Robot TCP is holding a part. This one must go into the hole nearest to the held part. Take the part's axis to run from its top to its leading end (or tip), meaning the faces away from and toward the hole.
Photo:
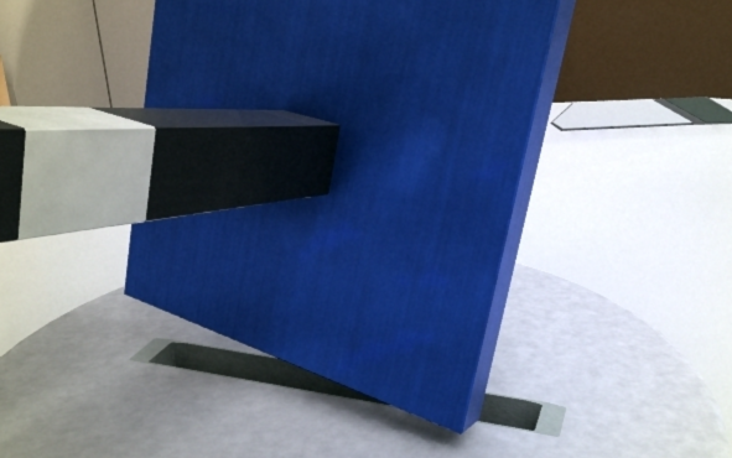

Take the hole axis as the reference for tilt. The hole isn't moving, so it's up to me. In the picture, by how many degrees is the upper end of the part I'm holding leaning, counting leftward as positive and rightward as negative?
-12°
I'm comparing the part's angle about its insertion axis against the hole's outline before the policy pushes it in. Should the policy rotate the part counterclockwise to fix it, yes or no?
Yes.
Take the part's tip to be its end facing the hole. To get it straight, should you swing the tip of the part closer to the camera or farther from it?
farther
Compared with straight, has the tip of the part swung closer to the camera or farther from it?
closer
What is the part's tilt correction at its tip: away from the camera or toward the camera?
The tip needs 7° away from the camera.
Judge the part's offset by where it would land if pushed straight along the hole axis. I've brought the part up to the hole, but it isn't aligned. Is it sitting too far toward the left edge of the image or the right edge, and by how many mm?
The left edge, 9.0 mm
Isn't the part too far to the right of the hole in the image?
No
